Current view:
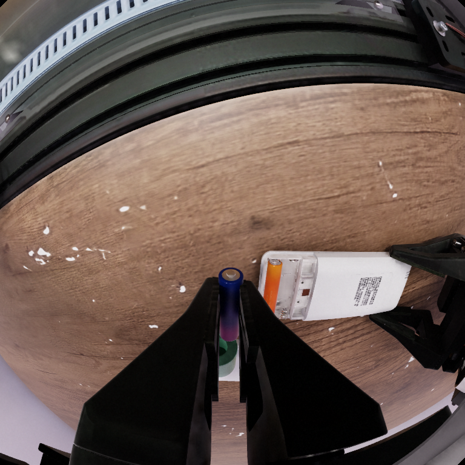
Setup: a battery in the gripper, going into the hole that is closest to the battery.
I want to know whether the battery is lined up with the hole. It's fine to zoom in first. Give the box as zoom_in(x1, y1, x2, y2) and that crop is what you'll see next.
zoom_in(180, 280, 280, 380)
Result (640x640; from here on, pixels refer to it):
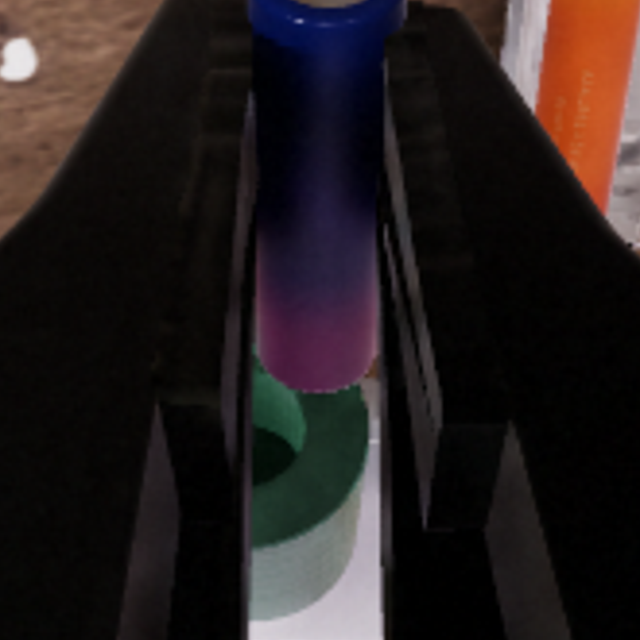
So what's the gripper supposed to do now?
Tilt the battery's rear end 12° nearer to the camera, pivoting on its leading end. Move the battery 7.0 mm to the left and 3.7 mm nearer to the camera. Then push it straight in.
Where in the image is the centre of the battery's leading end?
(316, 347)
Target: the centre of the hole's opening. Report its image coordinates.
(238, 427)
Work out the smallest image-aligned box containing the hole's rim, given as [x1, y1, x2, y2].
[172, 368, 304, 488]
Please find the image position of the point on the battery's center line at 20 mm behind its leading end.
(320, 202)
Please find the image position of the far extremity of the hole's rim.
(236, 368)
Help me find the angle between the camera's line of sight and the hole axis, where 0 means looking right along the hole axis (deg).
18°
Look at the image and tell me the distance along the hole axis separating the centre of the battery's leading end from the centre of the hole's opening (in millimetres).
10.2 mm
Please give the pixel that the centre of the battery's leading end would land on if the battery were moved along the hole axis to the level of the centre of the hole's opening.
(315, 386)
